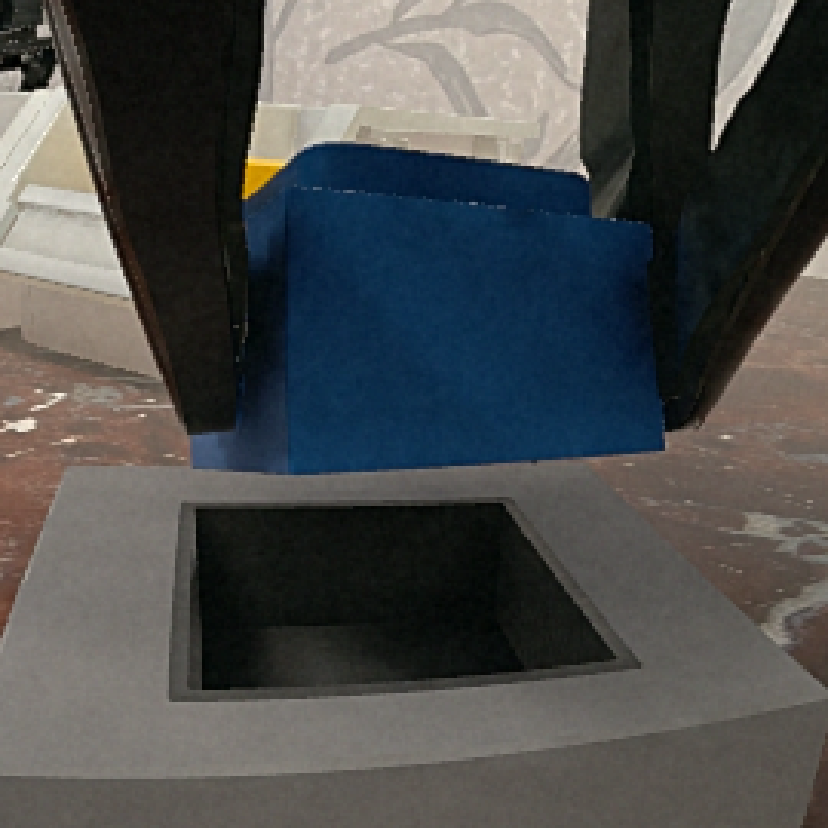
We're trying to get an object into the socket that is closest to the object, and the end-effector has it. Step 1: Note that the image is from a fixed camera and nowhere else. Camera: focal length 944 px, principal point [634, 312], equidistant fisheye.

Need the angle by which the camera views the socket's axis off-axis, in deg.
63 deg
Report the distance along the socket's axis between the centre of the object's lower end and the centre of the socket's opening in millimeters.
10.7 mm
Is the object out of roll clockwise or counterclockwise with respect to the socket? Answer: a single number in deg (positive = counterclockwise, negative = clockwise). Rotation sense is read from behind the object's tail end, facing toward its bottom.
15
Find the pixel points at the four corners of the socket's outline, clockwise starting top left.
[194, 507], [502, 502], [619, 660], [188, 690]
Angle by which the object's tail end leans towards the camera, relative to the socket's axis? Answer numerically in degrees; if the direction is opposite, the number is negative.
-19
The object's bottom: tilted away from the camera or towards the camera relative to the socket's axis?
towards
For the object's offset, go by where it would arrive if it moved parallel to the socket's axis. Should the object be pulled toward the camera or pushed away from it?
pulled
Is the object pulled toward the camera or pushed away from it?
pushed
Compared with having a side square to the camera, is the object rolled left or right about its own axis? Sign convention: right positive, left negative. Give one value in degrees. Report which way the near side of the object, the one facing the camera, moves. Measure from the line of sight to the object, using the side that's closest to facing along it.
25
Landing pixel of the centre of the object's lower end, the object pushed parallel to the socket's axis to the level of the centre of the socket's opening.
[404, 572]
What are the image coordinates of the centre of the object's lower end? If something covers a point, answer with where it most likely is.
[408, 463]
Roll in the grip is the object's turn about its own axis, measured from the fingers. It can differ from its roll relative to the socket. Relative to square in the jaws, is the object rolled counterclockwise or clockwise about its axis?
counterclockwise
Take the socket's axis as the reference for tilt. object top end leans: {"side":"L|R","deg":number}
{"side":"L","deg":6}
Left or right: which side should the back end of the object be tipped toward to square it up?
Right
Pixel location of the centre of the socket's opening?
[376, 579]
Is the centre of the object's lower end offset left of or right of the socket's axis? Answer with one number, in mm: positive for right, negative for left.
2.6
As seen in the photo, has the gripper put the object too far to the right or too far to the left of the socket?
It has put it too far to the right.
